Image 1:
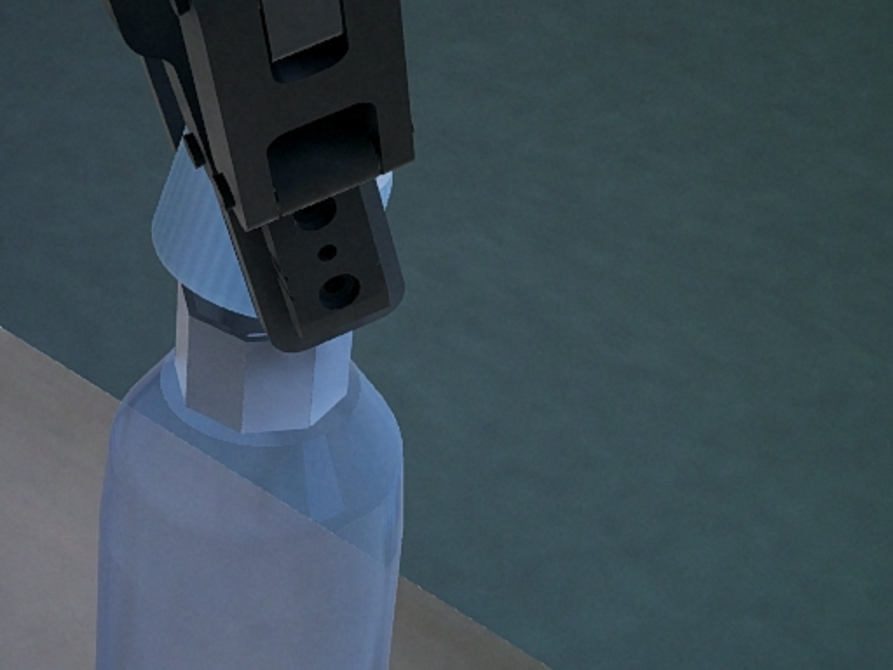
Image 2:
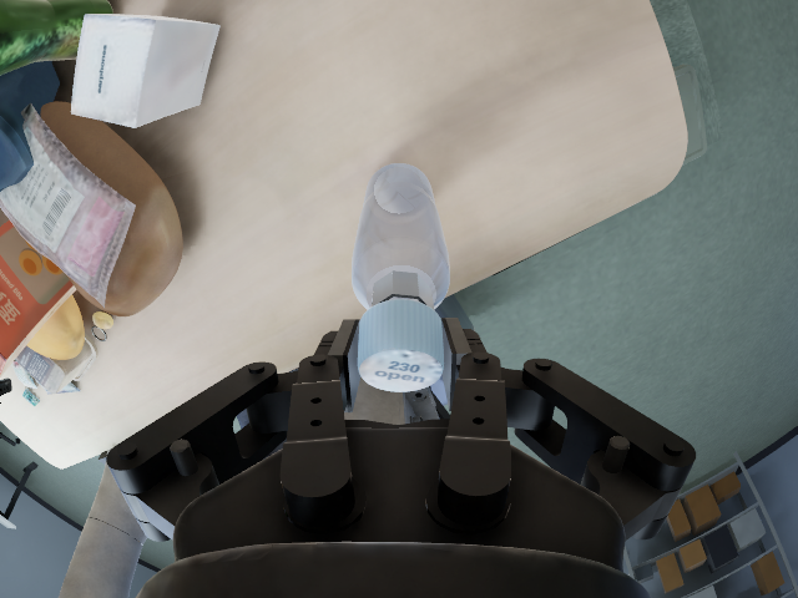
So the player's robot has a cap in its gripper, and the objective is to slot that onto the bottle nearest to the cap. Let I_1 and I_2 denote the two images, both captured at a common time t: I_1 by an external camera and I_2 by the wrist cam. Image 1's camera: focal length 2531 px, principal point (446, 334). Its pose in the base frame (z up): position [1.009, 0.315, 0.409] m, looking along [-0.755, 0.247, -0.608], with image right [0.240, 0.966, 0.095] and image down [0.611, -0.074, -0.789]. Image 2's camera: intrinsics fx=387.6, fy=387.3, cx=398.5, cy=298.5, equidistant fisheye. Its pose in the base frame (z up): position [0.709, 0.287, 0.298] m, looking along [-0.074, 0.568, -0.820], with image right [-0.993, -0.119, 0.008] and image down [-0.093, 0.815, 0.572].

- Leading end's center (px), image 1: (254, 259)
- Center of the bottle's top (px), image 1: (266, 288)
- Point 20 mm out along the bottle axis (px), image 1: (273, 184)
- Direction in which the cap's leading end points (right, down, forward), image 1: [-0.31, 0.80, 0.52]
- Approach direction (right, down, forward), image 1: [-0.10, 0.79, 0.61]
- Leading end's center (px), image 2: (400, 325)
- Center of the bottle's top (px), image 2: (401, 320)
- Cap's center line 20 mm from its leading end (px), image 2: (400, 367)
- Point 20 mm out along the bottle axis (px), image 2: (402, 352)
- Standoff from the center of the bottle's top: 7 mm
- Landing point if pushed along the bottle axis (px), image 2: (400, 316)
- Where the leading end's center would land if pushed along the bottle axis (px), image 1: (252, 292)
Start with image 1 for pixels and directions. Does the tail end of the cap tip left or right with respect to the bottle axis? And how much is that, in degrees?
Right, 13 degrees
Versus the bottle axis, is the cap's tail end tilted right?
Yes
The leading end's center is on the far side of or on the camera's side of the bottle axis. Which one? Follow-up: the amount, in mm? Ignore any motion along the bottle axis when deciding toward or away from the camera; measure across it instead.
Camera's side, 1 mm
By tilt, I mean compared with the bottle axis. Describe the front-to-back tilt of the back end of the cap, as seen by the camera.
Leaning away from the camera
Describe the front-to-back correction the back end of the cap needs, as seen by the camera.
Leaning toward the camera
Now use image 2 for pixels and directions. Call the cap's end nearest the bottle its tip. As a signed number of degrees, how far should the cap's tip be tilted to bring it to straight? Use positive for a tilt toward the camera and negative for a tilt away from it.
-13°
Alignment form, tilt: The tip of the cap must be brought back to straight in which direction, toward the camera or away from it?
The tip must be brought back 13° away from the camera.
